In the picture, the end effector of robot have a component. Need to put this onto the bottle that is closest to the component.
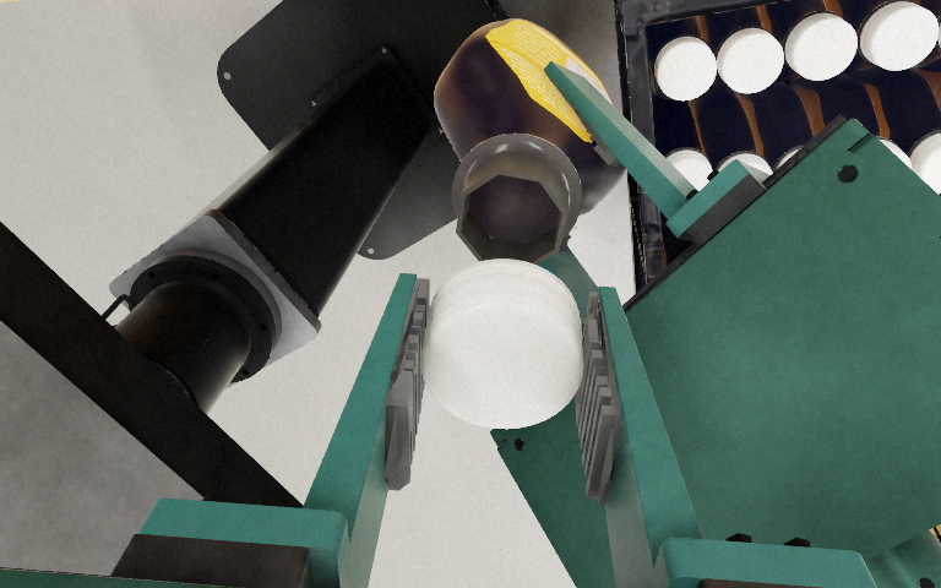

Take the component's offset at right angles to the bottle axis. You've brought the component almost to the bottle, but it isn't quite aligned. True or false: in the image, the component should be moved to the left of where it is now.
True

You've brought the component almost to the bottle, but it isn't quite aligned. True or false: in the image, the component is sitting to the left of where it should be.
False

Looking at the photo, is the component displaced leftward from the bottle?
No

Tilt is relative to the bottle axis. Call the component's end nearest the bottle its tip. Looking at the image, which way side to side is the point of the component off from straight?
Left

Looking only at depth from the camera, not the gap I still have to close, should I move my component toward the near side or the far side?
Toward the near side.

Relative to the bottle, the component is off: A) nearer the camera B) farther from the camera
B
